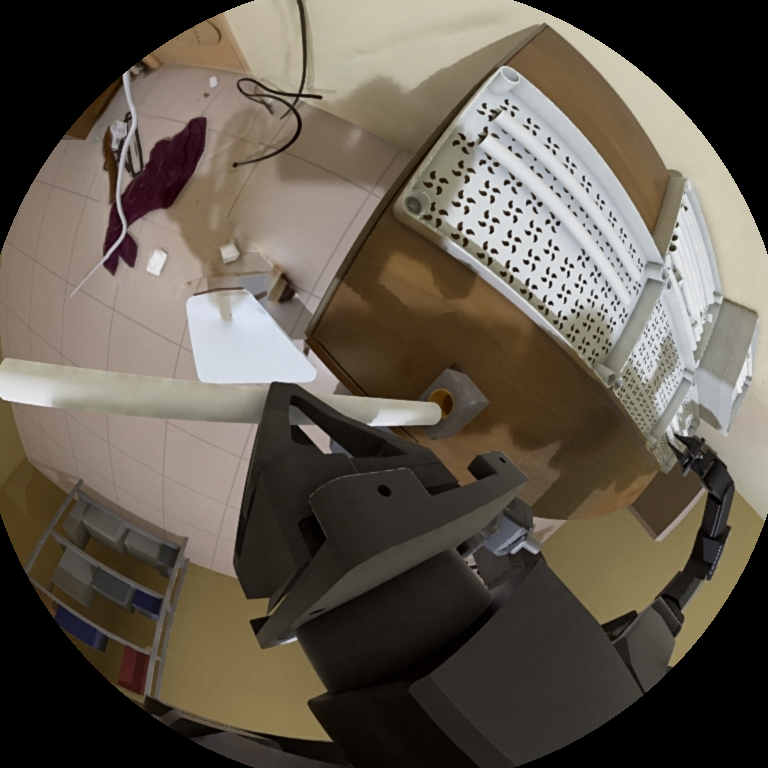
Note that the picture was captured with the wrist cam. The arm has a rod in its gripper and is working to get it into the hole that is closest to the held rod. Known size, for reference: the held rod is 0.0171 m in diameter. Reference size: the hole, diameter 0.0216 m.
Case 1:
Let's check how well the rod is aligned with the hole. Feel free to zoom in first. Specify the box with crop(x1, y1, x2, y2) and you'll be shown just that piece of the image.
crop(370, 360, 480, 470)
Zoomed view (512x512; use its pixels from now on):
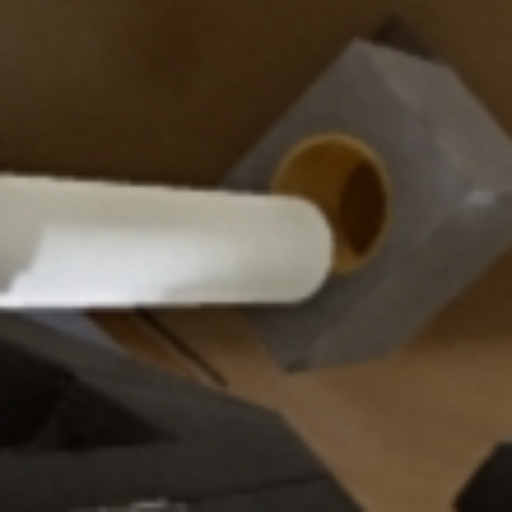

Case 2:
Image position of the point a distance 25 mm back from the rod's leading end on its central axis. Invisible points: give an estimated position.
(192, 246)

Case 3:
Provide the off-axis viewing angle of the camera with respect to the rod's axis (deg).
37

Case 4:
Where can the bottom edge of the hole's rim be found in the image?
(326, 269)

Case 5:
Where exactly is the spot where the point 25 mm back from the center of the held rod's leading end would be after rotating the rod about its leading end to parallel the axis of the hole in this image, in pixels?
(206, 248)

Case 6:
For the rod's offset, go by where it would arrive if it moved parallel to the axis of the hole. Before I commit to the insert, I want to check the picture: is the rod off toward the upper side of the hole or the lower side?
It's off toward the lower side in the picture.

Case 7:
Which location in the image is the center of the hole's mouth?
(328, 205)

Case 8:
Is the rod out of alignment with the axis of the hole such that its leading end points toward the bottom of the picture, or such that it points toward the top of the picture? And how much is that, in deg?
0°

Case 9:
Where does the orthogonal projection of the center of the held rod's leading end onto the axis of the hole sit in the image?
(314, 204)

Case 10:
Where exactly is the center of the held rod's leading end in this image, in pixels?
(290, 249)

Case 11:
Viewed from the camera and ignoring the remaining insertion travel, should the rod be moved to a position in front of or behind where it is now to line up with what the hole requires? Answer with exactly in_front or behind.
in_front

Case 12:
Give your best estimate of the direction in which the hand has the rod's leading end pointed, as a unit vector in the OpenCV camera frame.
[0.73, 0.09, 0.68]

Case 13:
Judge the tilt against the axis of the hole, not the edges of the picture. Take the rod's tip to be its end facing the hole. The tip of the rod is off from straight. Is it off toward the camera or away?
toward

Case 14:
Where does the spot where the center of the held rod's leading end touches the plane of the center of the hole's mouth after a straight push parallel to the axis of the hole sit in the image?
(305, 249)

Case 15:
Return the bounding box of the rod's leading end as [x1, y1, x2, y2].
[250, 197, 332, 300]
